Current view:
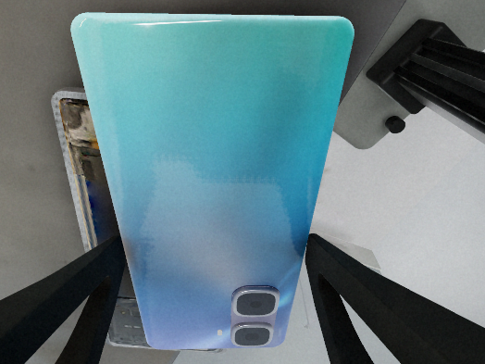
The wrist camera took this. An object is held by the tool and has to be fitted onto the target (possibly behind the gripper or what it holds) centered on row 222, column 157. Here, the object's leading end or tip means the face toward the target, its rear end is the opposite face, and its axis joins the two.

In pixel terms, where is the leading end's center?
(215, 240)
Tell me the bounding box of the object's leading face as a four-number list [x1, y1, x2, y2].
[66, 12, 358, 346]
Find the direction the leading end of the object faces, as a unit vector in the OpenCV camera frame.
[-0.02, -0.51, 0.86]
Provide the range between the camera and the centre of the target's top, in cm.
12.5 cm
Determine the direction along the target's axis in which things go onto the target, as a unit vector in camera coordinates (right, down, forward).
[0.03, -0.50, 0.87]
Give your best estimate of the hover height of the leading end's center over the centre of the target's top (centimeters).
0.74 cm
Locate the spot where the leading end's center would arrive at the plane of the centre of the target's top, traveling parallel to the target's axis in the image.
(216, 226)
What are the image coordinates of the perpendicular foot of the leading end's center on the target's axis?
(152, 236)
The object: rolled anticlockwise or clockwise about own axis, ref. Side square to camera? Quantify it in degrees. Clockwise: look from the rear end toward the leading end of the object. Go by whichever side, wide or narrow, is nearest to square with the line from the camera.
anticlockwise, 0.8°
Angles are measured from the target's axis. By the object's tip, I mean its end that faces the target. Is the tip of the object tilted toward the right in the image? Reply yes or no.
no
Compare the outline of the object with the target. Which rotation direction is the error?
Counterclockwise
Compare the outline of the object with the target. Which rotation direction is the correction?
Clockwise
